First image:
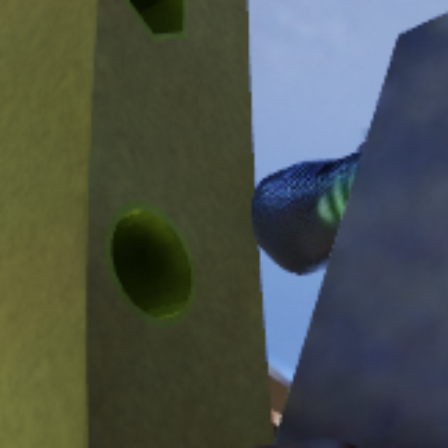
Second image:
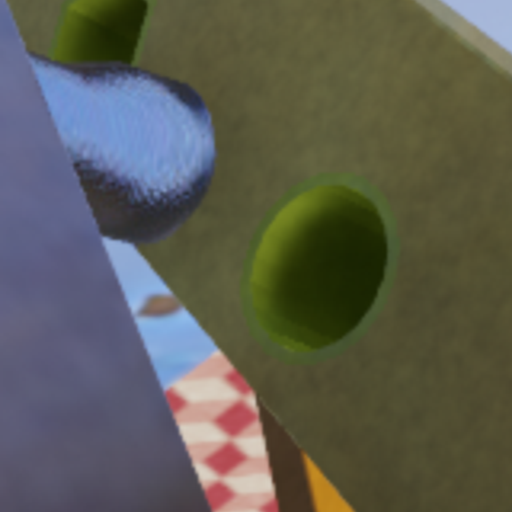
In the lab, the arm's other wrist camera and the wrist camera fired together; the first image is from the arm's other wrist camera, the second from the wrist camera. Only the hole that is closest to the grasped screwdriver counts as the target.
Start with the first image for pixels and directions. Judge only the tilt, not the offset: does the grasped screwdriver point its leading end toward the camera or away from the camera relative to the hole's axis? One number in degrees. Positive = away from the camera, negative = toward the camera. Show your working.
Leading end at (278, 228)
10 mm back along its center line: (326, 210)
If it were straight, that would be at (331, 210)
The difference has a component of 4.6 px toward the camera
At about 3.66 px/mm, that's 4.6 / 3.66 = 1.3 mm
Its rear end leans asin(1.3 / 10) = 7° that way, so its leading end points away from the camera
Answer: 7
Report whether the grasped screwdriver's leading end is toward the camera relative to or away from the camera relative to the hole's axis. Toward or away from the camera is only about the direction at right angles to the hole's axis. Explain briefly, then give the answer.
The first image: leading end at (278, 228), hole at (152, 263)
The second image: leading end at (175, 167), hole at (317, 266)
Let g be the gap along the axis, d the offset away from the first image's camera, and s the offset downward in the first image
s ≈ 0.6 mm
In the first image it looks 19.5 mm out along the axis: 0.75 g + 0.66 d = 19.5
In the second image it looks -2.9 mm across the axis (down is positive): -0.98 d - 0.19 s = -2.9
Solving: g = 23.5 mm, d = 2.8 mm
Answer: Away
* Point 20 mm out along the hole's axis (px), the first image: (248, 234)
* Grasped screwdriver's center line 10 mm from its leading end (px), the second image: (95, 145)
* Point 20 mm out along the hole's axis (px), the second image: (185, 206)
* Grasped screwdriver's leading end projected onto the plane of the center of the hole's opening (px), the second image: (328, 240)
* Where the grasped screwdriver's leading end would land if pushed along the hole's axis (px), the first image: (165, 263)
